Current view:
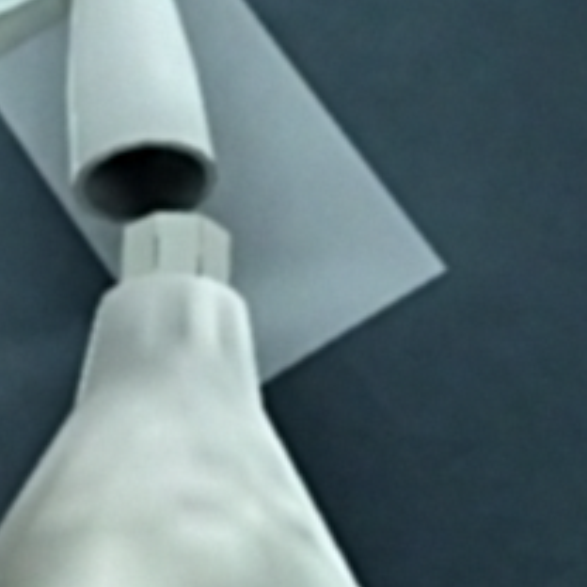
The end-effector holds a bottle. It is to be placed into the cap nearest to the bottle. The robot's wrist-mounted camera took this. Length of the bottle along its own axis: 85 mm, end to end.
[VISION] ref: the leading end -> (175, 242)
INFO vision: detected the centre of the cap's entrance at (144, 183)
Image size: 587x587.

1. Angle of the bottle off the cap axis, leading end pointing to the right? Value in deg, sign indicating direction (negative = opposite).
8
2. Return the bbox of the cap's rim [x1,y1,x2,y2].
[83, 146, 206, 218]
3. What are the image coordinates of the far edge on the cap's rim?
(149, 217)
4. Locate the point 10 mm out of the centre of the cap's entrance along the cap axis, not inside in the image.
(155, 262)
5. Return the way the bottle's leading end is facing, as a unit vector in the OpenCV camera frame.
[0.05, -0.91, 0.41]
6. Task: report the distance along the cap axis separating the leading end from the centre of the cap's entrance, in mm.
7 mm
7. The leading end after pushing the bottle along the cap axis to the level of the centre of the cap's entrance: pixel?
(168, 184)
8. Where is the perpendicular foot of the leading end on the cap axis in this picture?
(152, 241)
